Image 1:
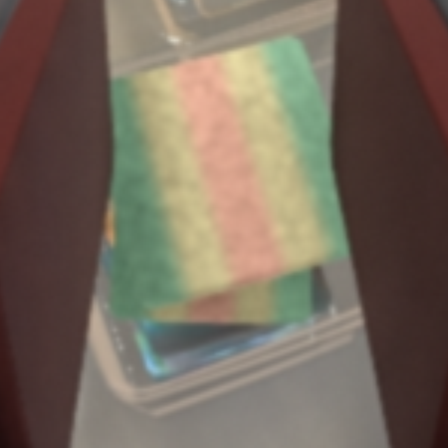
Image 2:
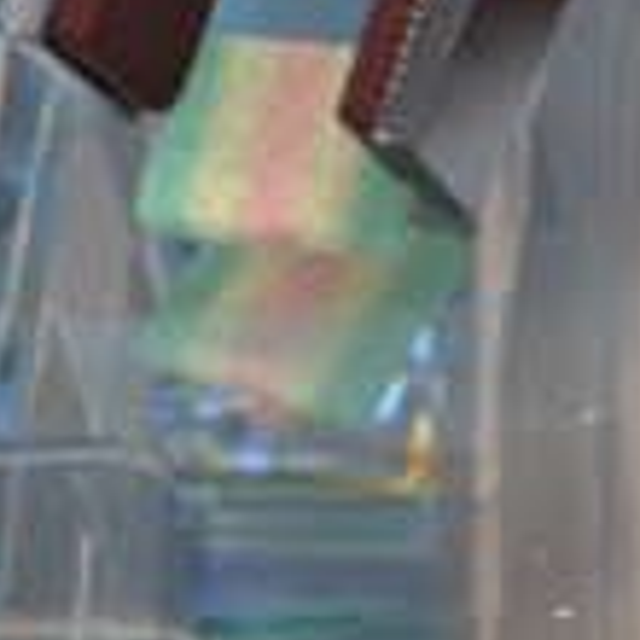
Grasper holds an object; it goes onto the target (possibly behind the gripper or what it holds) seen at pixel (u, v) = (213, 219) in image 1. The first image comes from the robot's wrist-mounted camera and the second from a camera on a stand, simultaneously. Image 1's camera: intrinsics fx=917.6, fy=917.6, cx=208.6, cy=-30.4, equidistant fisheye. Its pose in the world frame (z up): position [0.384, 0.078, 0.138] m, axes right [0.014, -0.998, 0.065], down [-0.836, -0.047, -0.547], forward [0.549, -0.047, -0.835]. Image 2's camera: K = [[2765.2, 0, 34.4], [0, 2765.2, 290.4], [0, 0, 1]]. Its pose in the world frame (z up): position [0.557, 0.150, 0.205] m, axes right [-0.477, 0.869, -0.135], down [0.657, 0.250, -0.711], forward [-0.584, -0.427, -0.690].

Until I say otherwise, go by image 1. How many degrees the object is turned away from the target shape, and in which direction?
16° counterclockwise
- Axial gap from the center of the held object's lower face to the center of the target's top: 15 mm

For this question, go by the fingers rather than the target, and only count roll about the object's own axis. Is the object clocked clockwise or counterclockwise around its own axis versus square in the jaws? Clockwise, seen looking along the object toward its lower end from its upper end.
Counterclockwise

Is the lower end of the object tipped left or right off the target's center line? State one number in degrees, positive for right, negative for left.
4

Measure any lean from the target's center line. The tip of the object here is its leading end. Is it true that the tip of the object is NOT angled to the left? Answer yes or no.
yes
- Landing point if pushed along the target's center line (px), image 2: (300, 286)
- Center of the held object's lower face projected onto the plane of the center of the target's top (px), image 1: (213, 221)

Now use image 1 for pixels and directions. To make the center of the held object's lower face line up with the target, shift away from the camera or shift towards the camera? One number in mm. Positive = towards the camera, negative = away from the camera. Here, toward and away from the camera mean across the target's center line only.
0
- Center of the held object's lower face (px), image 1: (225, 172)
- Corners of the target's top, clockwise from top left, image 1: (118, 120), (308, 128), (314, 320), (107, 315)
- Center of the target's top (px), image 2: (300, 288)
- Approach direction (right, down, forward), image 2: [0.13, 0.71, 0.69]
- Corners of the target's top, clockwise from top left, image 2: (243, 175), (470, 234), (364, 413), (128, 343)
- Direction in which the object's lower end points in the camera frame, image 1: [0.00, 0.55, 0.83]
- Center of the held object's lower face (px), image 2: (288, 155)
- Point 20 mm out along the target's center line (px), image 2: (283, 104)
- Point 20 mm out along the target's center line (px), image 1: (229, 148)
